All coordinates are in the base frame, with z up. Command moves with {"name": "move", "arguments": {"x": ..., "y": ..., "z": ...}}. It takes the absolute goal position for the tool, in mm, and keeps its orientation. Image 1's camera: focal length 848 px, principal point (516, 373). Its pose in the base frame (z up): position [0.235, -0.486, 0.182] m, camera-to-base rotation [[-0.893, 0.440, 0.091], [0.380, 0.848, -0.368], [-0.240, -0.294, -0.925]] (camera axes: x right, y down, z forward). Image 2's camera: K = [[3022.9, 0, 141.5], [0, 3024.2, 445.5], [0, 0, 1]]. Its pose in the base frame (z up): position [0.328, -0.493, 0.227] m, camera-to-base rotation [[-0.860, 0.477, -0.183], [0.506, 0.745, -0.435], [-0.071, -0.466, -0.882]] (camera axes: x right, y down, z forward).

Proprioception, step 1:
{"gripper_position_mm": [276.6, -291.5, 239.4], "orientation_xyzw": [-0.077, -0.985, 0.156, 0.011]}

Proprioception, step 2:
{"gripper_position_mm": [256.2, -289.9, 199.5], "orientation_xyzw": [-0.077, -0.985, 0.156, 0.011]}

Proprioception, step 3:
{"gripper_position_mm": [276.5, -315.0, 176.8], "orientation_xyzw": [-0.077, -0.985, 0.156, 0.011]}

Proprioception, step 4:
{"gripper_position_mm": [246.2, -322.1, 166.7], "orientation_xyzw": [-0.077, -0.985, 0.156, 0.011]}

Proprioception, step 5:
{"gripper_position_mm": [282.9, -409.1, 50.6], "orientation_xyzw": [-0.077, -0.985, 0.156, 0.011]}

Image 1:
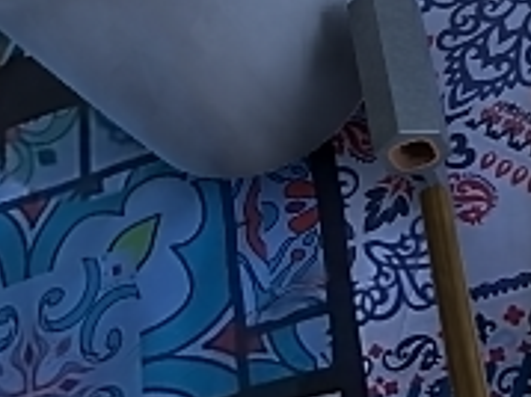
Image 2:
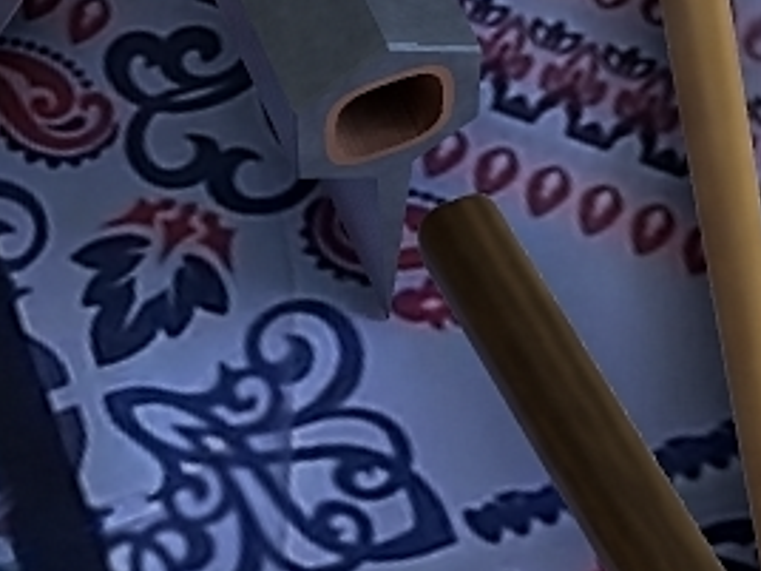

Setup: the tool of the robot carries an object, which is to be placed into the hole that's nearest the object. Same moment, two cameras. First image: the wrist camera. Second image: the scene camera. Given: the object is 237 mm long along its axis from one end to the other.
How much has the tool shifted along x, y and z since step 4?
[36.7, -87.0, -116.1]
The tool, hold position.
{"name": "move", "arguments": {"x": 282.9, "y": -409.1, "z": 50.6}}
